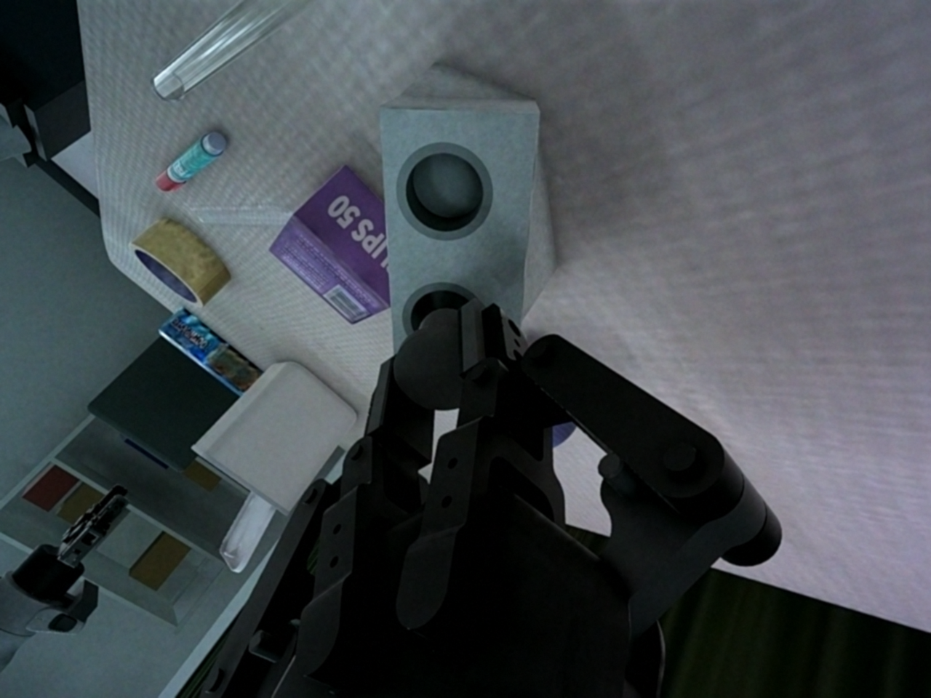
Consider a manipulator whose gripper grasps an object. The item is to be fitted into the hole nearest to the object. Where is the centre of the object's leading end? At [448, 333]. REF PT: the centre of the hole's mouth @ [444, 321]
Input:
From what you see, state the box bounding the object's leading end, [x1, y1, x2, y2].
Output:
[419, 307, 477, 357]

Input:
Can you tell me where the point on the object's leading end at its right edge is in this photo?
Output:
[476, 339]

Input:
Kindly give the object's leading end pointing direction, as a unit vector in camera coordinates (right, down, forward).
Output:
[0.07, -0.51, 0.86]

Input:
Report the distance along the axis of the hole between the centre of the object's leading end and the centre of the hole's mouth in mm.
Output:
8 mm

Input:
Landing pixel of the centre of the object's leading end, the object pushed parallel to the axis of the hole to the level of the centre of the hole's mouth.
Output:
[450, 322]

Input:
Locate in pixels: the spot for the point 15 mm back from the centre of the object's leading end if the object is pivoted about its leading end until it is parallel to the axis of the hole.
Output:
[444, 354]

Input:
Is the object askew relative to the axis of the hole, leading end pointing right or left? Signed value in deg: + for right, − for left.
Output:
0

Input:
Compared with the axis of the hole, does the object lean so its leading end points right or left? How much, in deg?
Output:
0°
